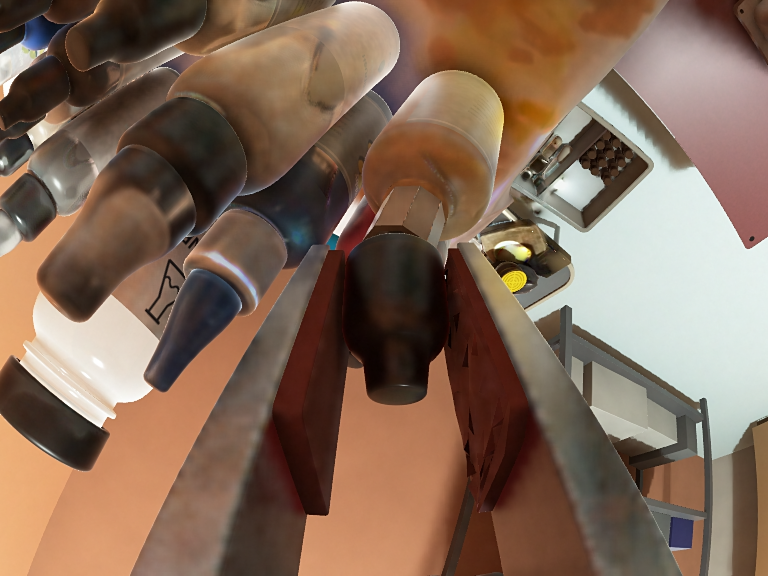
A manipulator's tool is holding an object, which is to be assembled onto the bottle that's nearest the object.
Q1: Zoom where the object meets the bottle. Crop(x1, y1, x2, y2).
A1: crop(220, 140, 490, 410)
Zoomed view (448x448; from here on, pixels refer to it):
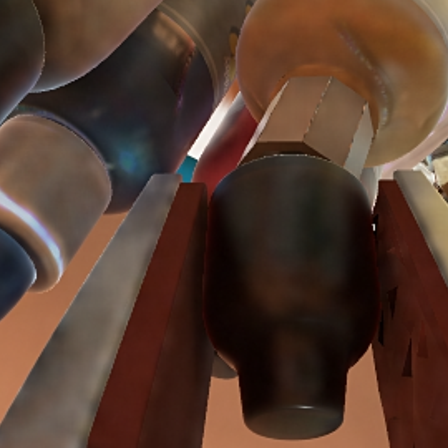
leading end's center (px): [289, 210]
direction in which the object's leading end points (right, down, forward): [0.01, -0.79, 0.61]
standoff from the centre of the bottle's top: 3.6 mm
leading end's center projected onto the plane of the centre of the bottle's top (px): [298, 190]
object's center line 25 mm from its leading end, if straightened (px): [214, 390]
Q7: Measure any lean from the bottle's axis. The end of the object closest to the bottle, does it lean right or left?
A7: It leans left.
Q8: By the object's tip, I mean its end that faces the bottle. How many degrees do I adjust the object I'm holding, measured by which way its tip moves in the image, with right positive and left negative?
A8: 18°
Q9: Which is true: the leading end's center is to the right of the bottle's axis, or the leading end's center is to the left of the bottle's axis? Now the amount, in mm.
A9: right, 0.8 mm
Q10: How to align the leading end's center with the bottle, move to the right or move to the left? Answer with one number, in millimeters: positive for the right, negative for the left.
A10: -0.8
